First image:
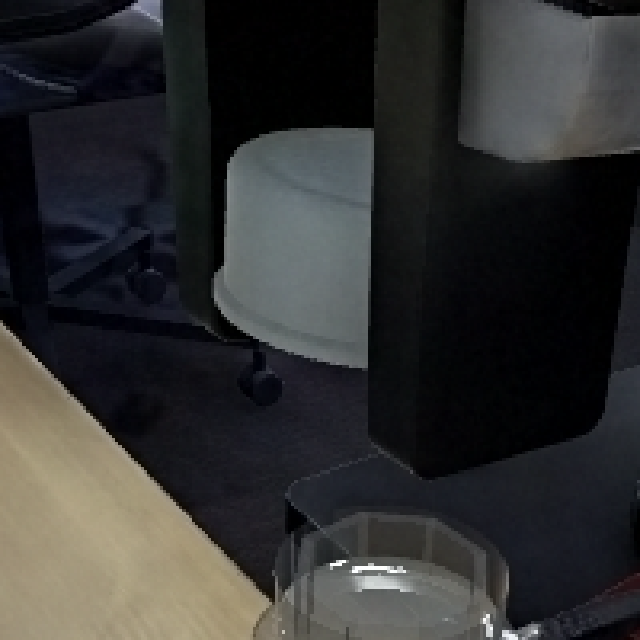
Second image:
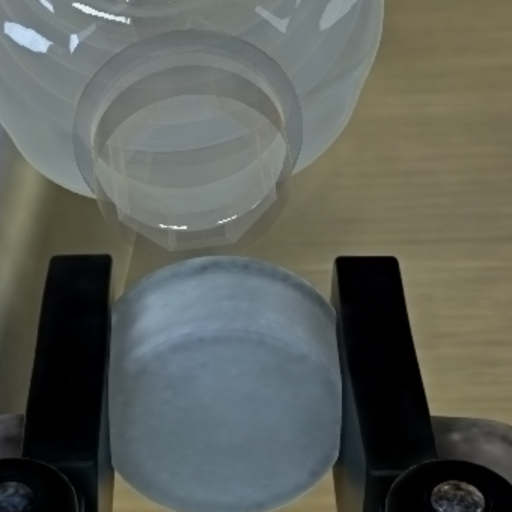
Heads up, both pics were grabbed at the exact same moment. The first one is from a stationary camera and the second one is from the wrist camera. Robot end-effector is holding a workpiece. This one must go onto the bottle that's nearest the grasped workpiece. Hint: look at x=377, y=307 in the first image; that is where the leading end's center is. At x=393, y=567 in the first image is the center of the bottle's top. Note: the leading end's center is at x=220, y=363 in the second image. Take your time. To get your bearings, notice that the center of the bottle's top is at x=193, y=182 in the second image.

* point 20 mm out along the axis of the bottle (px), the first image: x=404, y=400
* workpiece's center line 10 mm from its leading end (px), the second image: x=222, y=417
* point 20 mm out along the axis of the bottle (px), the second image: x=205, y=275
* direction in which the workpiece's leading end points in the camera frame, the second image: [0.04, -0.55, 0.84]
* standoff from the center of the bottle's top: 30.9 mm
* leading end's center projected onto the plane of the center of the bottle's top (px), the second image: x=200, y=211
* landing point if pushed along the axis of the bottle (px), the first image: x=364, y=583
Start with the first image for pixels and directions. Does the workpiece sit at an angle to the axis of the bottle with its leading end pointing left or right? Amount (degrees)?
1° left
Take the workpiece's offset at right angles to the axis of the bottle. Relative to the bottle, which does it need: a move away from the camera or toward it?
away
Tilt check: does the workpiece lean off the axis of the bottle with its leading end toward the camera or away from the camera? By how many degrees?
5° toward
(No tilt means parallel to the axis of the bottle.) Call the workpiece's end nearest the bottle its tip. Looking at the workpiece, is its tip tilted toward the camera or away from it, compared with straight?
toward
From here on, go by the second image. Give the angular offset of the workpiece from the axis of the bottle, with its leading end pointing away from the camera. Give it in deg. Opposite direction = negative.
4
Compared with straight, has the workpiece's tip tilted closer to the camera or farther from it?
Farther from the camera.
